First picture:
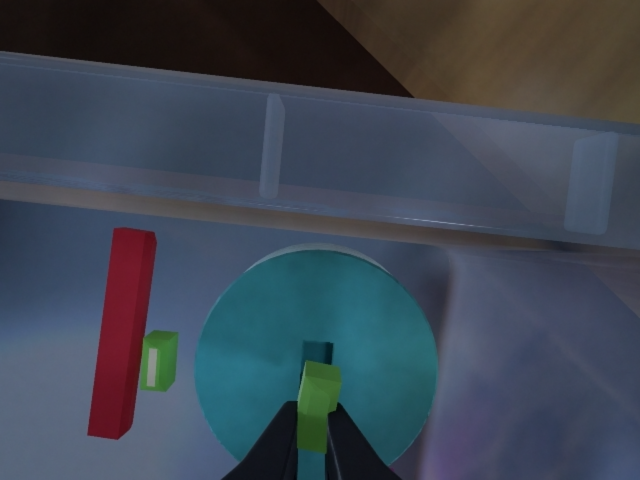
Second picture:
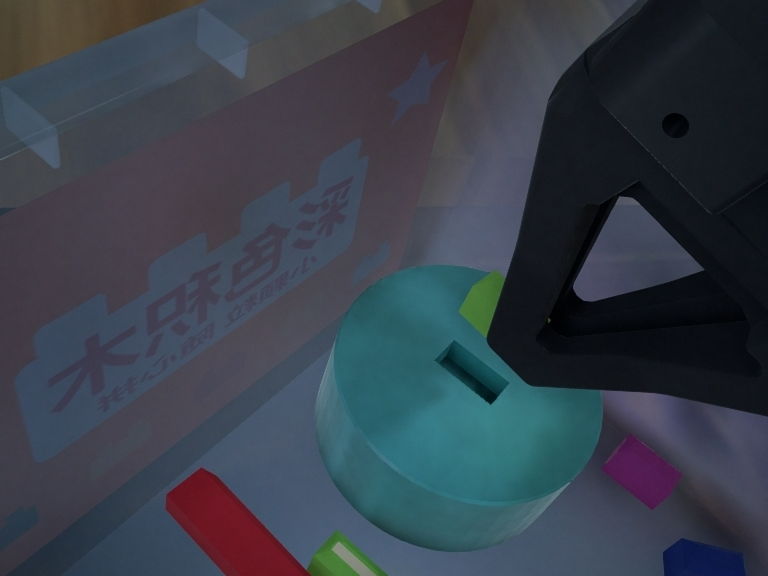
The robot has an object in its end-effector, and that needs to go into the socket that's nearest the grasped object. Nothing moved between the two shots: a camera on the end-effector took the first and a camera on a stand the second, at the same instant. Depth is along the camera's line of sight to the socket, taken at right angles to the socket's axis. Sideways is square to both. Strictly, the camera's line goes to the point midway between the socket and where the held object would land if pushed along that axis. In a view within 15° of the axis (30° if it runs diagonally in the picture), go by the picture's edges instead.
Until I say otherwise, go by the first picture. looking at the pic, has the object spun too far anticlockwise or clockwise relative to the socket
clockwise
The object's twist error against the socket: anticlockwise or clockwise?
The twist error is clockwise.
